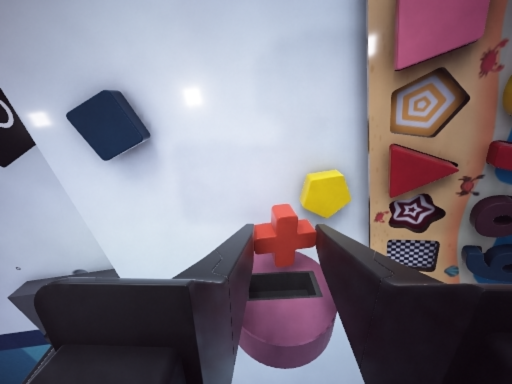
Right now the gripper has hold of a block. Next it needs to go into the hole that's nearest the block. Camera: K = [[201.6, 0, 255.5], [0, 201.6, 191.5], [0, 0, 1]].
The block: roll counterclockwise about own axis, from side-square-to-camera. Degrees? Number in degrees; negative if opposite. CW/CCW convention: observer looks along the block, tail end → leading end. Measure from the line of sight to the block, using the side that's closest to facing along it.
18.3
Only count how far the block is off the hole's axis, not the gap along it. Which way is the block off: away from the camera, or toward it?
away
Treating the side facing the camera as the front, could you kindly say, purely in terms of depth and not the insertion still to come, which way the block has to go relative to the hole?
Toward the front
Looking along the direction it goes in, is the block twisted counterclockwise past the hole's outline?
Yes.
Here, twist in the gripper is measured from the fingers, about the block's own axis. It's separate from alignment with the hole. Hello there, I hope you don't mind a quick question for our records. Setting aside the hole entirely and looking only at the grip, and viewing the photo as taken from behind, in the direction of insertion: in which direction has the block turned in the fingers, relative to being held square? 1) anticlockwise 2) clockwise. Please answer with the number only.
1
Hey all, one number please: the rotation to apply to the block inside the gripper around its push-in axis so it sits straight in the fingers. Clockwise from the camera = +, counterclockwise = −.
11.5°
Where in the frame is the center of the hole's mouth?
[280, 284]
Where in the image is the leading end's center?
[281, 259]
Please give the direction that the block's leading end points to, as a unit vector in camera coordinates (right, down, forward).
[0.01, 0.89, 0.45]
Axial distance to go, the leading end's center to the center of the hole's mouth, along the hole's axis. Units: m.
0.0107 m
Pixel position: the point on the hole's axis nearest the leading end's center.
[280, 270]
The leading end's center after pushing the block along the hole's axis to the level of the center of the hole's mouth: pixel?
[281, 272]
